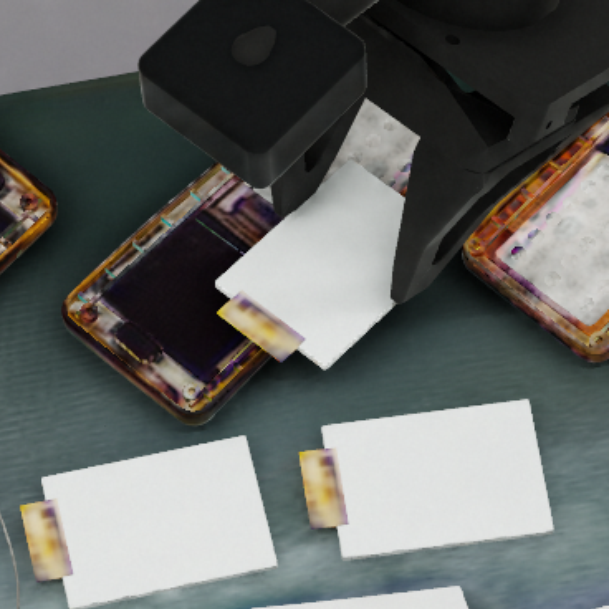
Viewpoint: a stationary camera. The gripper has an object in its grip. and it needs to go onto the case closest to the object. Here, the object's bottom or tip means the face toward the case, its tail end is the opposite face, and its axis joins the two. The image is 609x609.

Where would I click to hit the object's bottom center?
(337, 265)
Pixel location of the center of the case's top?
(271, 227)
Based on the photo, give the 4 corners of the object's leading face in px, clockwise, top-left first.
(213, 286), (350, 162), (461, 243), (325, 371)
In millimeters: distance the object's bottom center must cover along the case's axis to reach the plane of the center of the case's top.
6.7 mm
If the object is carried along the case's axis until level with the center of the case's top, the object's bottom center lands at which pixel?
(338, 277)
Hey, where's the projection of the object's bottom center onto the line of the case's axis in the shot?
(271, 215)
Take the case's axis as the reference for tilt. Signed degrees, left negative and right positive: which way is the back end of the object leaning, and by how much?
+4°
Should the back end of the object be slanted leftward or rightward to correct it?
It should be slanted leftward.
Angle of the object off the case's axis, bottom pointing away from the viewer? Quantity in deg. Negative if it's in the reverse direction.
-3
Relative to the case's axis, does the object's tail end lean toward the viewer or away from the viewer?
Away
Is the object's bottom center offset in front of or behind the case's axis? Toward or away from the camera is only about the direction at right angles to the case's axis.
In front
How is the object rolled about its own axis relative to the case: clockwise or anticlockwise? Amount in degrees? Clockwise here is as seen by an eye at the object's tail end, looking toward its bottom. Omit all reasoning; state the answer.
Anticlockwise, 2°
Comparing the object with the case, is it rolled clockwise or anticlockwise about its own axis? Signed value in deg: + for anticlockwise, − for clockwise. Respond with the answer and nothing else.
+2
